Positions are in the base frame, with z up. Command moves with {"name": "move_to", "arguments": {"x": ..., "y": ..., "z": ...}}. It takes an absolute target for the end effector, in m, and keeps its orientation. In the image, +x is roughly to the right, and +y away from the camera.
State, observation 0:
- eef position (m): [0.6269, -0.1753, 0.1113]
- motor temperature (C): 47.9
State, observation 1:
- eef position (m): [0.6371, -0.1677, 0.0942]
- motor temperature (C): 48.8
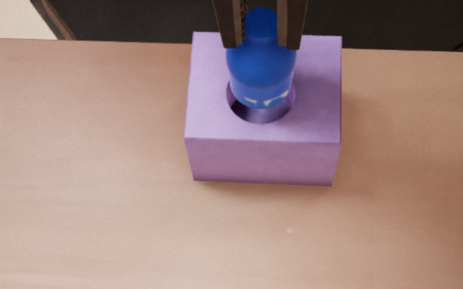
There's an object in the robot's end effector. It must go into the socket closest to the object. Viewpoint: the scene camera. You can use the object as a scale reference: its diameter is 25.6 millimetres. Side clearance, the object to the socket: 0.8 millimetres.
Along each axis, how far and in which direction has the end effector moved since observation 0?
[0.0102, 0.0076, -0.0171]
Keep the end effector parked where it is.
{"name": "move_to", "arguments": {"x": 0.6371, "y": -0.1677, "z": 0.0942}}
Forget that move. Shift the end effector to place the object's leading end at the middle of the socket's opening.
{"name": "move_to", "arguments": {"x": 0.6370, "y": -0.1676, "z": 0.0858}}
